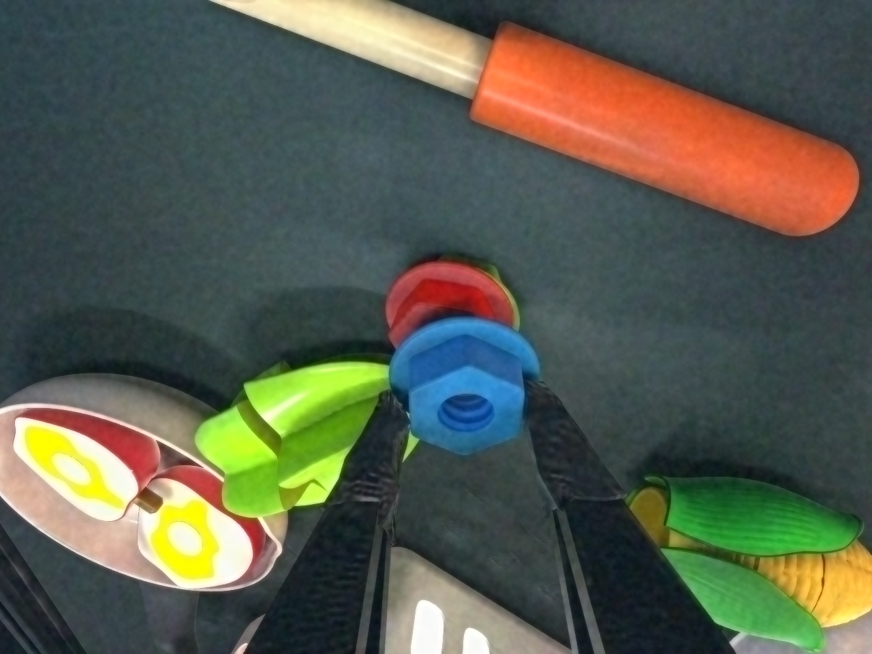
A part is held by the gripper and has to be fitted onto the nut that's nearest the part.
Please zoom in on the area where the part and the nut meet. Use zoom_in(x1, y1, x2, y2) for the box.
zoom_in(300, 230, 560, 490)
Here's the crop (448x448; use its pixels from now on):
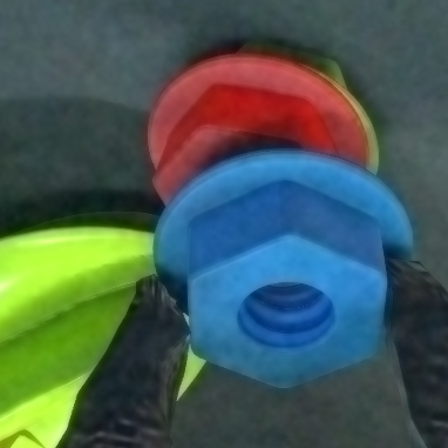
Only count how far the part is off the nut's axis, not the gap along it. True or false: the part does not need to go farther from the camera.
False
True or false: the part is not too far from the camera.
True
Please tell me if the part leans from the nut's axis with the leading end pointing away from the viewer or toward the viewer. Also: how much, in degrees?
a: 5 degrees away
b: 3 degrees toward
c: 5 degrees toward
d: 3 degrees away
d
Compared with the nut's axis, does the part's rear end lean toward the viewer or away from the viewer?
Toward
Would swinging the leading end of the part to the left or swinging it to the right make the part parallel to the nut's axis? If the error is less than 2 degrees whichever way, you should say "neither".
Right
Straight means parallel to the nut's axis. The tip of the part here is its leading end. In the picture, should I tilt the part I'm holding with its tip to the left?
No
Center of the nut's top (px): (242, 199)
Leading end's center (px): (282, 246)
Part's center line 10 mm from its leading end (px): (285, 300)
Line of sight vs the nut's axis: 42 degrees
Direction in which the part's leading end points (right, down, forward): [-0.01, -0.62, 0.79]
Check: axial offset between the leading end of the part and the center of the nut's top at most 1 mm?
No
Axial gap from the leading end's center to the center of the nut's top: 0.0111 m
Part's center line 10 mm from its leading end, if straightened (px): (270, 300)
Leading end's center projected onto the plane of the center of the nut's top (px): (294, 194)
